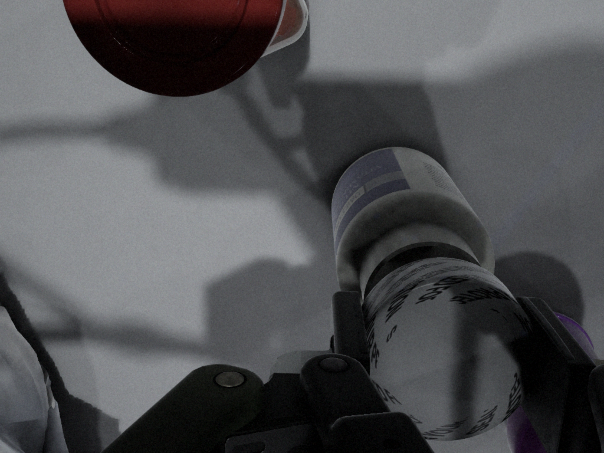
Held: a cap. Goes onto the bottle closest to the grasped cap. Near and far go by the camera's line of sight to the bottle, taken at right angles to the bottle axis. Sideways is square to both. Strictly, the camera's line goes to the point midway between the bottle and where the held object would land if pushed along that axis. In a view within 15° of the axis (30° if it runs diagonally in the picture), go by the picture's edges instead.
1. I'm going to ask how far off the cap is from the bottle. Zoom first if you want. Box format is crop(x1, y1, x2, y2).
crop(290, 110, 600, 420)
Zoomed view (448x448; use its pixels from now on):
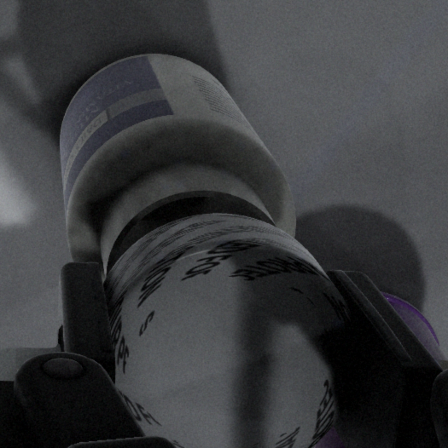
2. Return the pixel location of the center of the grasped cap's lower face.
(210, 321)
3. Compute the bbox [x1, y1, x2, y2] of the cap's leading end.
[94, 211, 328, 425]
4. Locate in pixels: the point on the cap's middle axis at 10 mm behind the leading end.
(221, 348)
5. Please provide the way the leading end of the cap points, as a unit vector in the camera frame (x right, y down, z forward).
[0.02, -0.27, 0.96]
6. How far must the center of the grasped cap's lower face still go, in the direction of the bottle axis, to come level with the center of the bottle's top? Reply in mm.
17.0 mm
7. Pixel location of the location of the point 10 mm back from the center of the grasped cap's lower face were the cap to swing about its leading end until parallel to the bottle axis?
(221, 352)
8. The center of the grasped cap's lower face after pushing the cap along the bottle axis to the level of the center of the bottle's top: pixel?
(195, 277)
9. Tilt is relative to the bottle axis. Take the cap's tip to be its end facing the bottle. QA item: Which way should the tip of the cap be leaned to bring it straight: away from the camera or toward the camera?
The tip should be leaned 4° toward the camera.
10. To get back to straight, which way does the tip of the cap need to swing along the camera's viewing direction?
Toward the camera
